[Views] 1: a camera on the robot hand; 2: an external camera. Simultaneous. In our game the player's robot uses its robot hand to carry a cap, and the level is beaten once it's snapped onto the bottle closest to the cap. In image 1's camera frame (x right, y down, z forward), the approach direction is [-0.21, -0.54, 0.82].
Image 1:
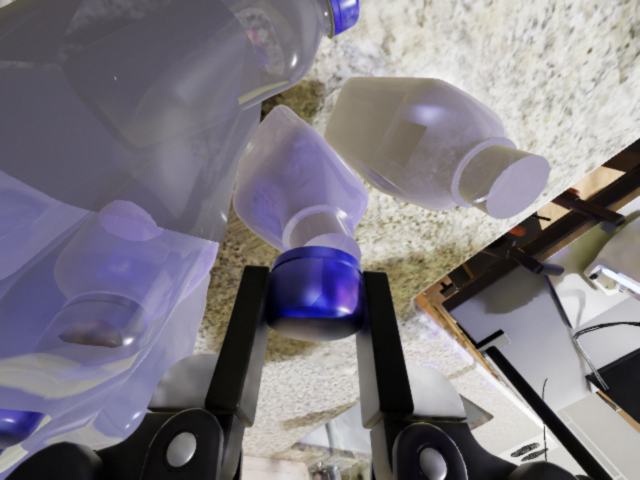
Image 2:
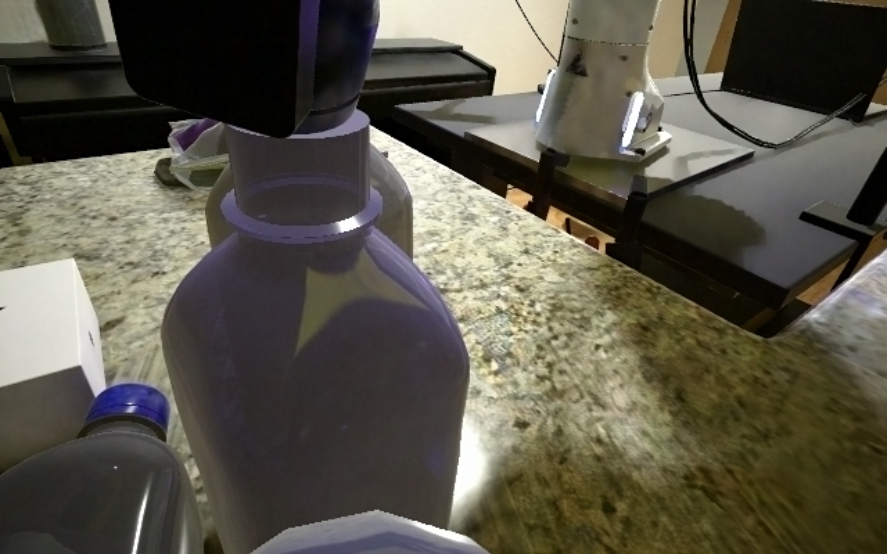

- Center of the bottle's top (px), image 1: (328, 262)
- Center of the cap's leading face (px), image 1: (316, 272)
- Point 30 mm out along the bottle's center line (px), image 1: (354, 327)
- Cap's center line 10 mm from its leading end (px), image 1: (315, 300)
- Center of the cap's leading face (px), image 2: (265, 75)
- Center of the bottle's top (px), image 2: (298, 116)
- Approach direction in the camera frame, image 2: [-0.08, 0.84, 0.54]
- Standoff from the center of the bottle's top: 0.0081 m
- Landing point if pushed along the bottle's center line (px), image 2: (271, 124)
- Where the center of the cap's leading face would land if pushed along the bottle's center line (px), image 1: (312, 258)
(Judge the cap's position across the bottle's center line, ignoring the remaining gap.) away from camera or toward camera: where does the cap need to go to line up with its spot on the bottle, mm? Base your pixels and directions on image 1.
away from camera, 4.4 mm
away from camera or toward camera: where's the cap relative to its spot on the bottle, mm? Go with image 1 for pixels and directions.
toward camera, 4.4 mm
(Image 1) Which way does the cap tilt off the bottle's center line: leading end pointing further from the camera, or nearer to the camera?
Nearer
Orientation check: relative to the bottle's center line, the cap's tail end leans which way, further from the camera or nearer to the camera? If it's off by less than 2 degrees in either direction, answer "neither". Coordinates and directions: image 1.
Further
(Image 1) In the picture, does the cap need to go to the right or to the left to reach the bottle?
It needs to go to the right.
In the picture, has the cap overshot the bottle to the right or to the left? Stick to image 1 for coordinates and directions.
It has overshot to the left.
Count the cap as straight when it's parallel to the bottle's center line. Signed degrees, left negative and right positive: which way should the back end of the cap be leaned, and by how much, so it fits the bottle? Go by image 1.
+18°
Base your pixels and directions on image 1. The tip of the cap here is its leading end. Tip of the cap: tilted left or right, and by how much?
Right by 18°
